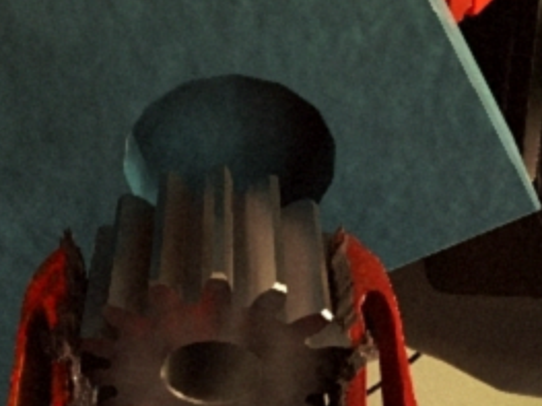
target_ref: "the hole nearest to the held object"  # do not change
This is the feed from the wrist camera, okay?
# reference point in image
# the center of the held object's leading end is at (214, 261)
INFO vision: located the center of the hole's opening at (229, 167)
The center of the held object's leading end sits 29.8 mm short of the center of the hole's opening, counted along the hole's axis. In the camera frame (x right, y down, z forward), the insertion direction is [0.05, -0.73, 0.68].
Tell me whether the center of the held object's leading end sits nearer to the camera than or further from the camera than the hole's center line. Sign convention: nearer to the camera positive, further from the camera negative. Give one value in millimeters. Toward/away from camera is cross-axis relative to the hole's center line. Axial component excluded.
3
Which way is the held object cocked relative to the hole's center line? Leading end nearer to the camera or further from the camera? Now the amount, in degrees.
2° further
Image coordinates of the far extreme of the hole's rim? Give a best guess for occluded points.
(227, 243)
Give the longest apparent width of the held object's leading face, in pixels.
241
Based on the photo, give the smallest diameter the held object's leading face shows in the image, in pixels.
177
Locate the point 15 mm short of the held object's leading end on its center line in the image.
(213, 324)
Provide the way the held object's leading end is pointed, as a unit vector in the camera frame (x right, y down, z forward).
[0.04, -0.71, 0.71]
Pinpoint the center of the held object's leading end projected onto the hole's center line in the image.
(228, 272)
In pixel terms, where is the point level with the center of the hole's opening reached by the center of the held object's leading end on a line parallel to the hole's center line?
(216, 156)
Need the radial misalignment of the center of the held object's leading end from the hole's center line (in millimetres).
4
